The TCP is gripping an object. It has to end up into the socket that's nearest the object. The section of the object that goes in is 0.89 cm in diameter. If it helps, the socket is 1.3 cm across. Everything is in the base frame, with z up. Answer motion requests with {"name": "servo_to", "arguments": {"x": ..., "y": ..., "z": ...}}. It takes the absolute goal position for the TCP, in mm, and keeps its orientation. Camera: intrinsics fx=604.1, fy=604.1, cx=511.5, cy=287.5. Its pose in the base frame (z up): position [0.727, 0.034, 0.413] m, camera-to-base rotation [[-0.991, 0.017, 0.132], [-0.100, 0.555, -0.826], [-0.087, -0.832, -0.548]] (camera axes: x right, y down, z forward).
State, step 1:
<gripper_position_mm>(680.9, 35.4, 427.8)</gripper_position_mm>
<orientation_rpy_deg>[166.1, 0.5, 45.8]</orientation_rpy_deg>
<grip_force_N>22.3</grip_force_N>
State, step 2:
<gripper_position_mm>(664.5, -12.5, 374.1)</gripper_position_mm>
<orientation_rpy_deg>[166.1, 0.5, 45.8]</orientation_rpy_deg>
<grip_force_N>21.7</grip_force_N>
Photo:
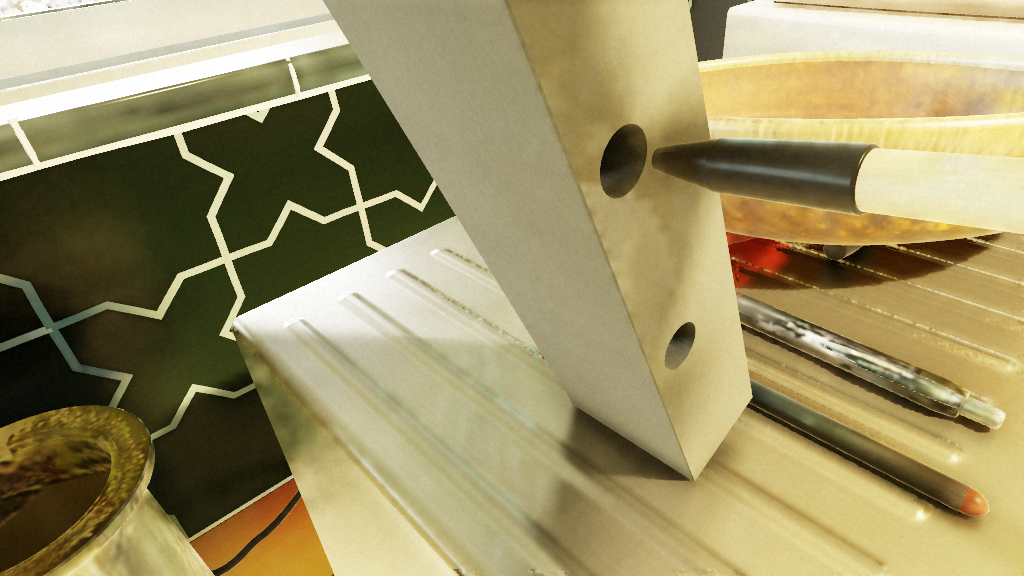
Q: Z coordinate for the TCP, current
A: 374.1 mm
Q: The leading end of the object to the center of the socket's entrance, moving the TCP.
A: {"name": "servo_to", "arguments": {"x": 670.1, "y": -13.9, "z": 373.3}}
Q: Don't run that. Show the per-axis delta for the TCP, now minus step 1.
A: (-16.4, -47.9, -53.7)
